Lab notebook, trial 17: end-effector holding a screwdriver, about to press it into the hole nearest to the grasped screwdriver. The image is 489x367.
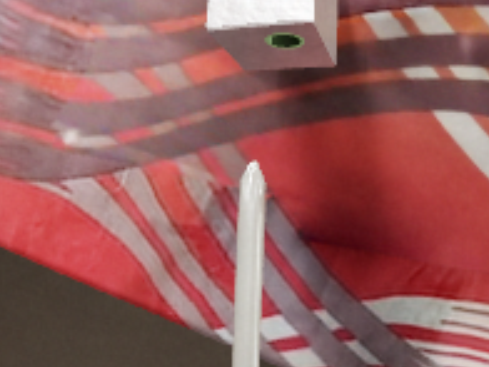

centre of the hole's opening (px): (284, 41)
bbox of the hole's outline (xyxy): [268, 34, 300, 47]
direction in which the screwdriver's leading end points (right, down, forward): [0.04, -1.00, -0.04]
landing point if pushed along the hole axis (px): (260, 47)
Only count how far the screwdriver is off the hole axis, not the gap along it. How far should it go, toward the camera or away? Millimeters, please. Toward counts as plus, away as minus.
+4 mm
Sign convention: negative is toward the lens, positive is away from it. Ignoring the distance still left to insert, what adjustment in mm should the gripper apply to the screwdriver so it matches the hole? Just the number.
-4
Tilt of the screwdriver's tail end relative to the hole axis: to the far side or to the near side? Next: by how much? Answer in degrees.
0°
